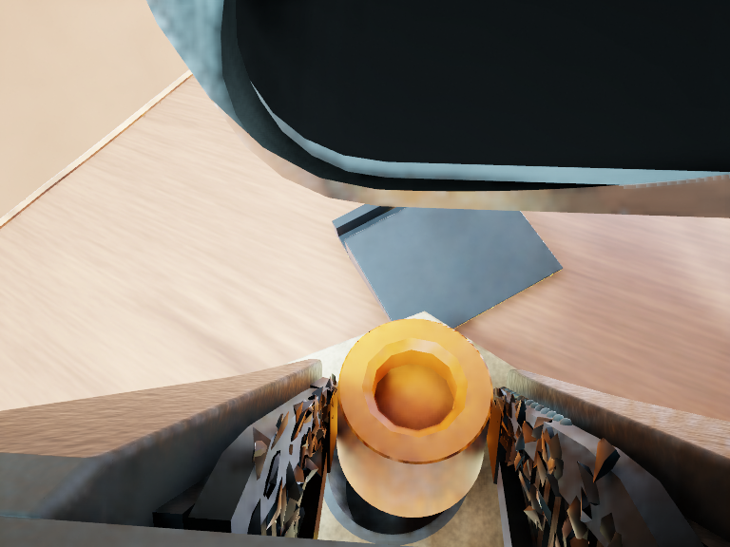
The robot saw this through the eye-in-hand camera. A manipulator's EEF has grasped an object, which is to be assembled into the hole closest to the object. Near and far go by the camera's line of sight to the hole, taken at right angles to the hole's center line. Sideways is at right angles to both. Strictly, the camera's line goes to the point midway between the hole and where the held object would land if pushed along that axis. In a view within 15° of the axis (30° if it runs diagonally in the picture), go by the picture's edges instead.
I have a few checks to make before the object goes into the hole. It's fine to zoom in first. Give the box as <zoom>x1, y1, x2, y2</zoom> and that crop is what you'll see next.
<zoom>280, 247, 580, 547</zoom>
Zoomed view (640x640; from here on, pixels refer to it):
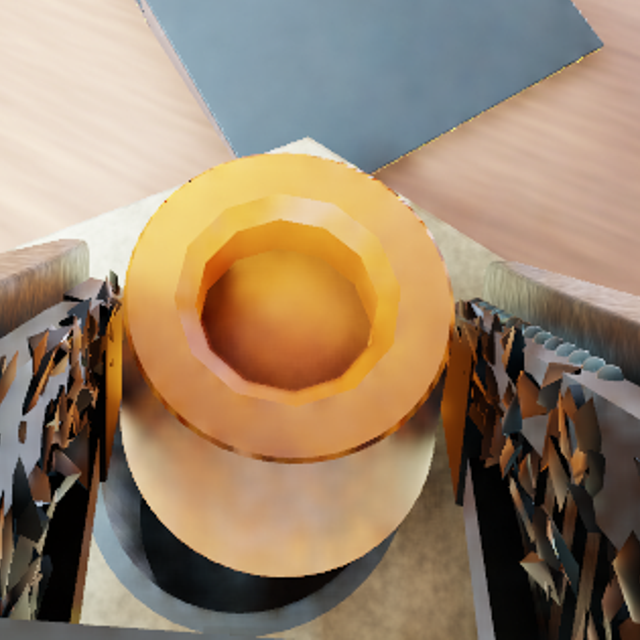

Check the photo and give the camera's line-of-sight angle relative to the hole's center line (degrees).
21

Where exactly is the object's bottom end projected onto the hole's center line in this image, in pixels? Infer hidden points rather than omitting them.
(217, 409)

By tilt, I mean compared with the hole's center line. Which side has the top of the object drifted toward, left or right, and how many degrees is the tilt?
Right, 8°

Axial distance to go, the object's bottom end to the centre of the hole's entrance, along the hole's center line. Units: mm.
13.2 mm

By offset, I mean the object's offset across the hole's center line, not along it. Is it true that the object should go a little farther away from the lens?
Yes

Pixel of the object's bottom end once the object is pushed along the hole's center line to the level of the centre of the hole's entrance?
(296, 455)

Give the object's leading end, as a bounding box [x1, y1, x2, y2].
[121, 266, 434, 577]

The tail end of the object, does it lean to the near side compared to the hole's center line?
yes

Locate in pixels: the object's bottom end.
(276, 409)

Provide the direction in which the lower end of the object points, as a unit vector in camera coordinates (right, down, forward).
[0.04, 0.57, 0.82]

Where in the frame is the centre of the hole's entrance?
(241, 454)

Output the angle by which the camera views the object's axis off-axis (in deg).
18

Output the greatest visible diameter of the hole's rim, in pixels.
298

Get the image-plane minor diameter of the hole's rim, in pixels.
284
